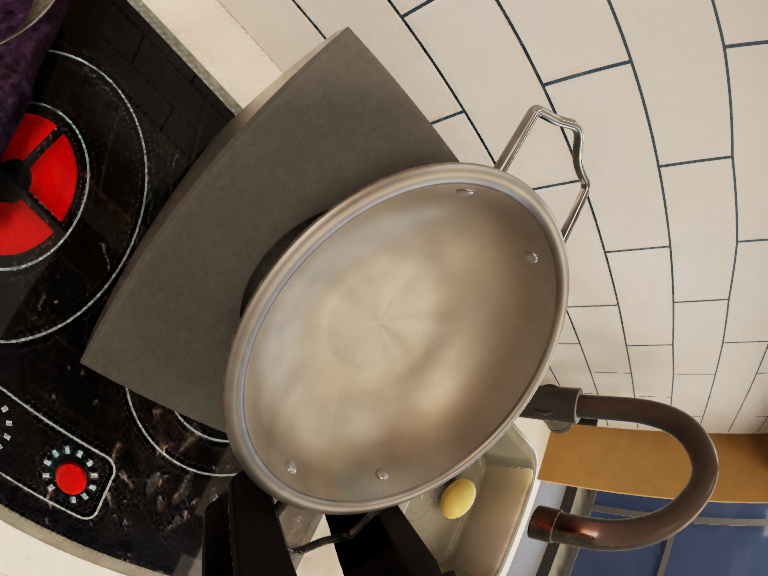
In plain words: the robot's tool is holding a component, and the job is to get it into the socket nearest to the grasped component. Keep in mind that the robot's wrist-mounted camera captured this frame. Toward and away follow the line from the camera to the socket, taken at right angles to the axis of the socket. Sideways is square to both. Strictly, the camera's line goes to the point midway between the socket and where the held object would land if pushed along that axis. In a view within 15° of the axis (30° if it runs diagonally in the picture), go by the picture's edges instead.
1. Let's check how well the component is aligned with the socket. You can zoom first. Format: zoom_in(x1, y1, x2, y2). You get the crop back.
zoom_in(110, 90, 560, 540)
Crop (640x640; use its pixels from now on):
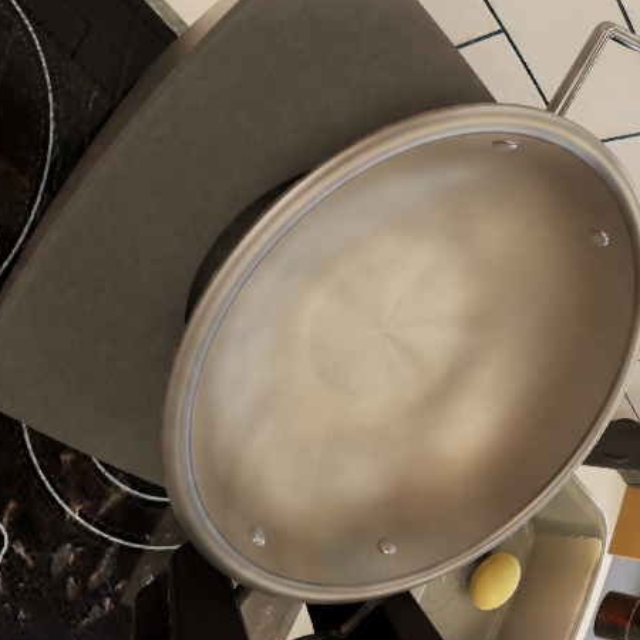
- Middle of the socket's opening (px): (362, 325)
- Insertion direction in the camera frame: [-0.33, -0.51, 0.79]
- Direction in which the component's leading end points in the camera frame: [-0.48, -0.38, 0.80]
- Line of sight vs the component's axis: 40 degrees
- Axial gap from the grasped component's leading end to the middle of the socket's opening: 0.0062 m
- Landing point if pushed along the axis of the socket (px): (372, 312)
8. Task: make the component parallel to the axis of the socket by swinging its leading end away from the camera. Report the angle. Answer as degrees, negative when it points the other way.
-3
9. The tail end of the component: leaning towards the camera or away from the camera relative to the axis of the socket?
Towards
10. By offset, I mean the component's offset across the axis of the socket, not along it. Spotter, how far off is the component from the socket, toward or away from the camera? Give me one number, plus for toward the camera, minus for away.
+1.9 mm
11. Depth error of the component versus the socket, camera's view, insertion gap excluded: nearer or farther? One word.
nearer
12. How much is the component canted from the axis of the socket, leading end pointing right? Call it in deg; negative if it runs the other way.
-11
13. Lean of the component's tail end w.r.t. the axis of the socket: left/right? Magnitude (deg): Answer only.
Right, 11 degrees
